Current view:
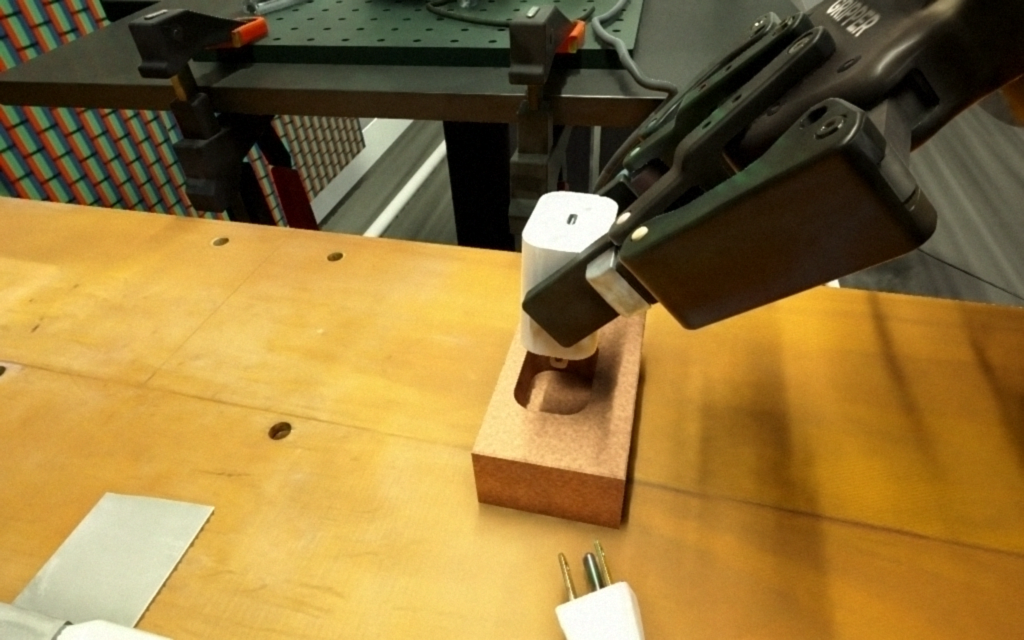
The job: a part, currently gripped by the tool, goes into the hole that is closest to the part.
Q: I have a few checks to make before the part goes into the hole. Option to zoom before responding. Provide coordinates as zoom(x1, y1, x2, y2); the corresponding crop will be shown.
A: zoom(390, 170, 740, 520)
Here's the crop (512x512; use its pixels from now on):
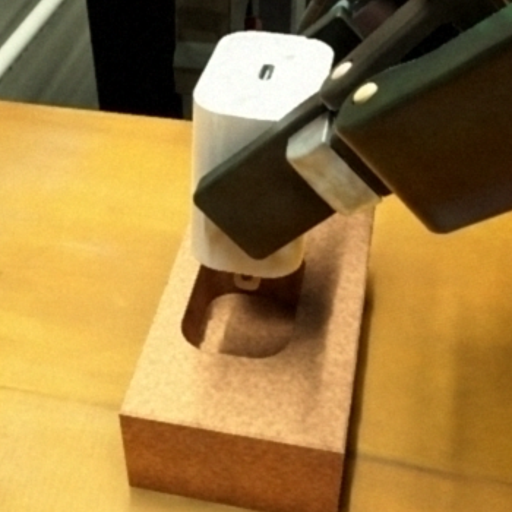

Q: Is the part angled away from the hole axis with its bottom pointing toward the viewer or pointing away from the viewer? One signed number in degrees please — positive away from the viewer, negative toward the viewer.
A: -5

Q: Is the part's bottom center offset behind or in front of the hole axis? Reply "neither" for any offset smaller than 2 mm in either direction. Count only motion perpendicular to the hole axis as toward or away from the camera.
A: neither

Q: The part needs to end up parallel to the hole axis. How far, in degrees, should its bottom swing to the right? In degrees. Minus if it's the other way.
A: 3

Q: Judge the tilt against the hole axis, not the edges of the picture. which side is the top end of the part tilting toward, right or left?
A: right
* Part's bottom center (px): [251, 272]
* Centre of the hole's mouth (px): [245, 294]
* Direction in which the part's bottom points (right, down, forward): [-0.01, 0.81, 0.58]
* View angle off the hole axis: 45°
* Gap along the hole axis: 7.9 mm
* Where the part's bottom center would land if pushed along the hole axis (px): [250, 294]
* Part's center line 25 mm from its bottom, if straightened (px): [251, 197]
